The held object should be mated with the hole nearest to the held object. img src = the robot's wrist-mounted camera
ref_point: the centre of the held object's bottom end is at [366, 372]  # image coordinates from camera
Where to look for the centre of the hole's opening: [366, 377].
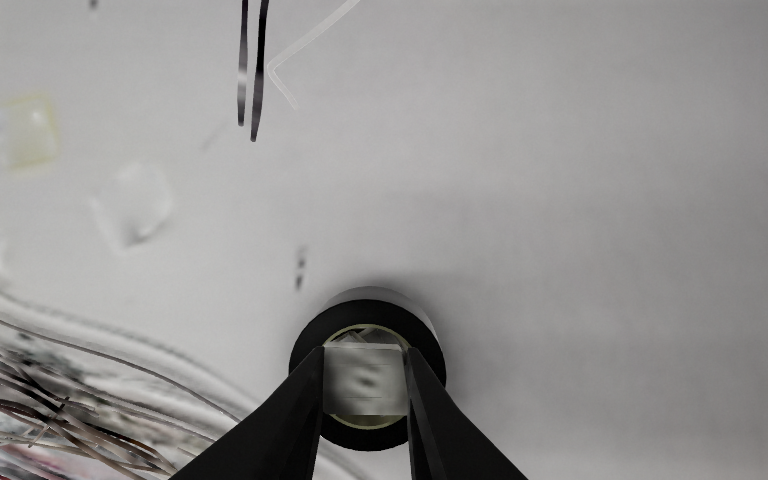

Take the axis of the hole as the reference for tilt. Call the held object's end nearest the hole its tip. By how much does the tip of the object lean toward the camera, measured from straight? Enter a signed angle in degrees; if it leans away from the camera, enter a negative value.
-12°

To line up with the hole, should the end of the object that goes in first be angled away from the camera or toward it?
toward

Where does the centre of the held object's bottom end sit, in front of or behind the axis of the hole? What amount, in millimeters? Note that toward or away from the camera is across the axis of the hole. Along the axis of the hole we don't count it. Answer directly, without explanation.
4.5 mm in front

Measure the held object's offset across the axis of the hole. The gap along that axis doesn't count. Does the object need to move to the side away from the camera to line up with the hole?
Yes

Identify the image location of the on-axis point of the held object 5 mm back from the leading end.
[366, 377]

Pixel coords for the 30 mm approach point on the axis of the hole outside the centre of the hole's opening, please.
[357, 437]

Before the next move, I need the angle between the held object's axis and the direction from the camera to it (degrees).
16

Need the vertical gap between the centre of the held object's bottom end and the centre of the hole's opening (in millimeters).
5.1

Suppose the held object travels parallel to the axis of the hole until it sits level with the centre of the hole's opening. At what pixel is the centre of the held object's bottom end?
[367, 365]

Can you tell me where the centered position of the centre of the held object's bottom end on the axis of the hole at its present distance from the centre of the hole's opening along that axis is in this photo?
[365, 385]

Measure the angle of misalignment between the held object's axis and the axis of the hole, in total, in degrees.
12
